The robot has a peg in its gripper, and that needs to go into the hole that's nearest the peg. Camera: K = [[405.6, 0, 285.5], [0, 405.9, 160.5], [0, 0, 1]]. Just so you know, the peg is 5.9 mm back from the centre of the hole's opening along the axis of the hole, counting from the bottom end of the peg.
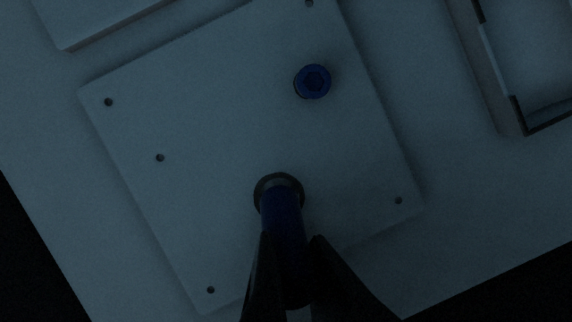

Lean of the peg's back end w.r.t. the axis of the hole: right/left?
right
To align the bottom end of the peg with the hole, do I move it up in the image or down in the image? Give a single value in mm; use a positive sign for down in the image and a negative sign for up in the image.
-0.1
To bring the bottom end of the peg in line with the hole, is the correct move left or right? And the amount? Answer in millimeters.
0.2 mm right
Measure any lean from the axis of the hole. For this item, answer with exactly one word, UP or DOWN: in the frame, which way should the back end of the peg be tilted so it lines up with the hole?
UP
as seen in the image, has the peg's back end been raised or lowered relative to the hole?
it's been lowered.
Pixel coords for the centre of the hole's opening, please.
x=279, y=197
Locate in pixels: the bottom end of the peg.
x=279, y=201
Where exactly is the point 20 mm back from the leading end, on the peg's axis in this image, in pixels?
x=283, y=231
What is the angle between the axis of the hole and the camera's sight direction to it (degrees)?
13
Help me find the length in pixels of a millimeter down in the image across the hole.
2.3
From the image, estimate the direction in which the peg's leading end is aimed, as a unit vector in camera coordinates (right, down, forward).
[-0.10, -0.48, 0.87]
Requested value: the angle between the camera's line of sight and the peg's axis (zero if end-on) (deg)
35
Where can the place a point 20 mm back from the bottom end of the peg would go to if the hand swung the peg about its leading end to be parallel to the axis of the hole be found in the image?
x=280, y=214
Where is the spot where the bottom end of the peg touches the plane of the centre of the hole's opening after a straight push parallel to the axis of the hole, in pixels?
x=278, y=197
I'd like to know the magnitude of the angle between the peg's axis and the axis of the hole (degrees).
21
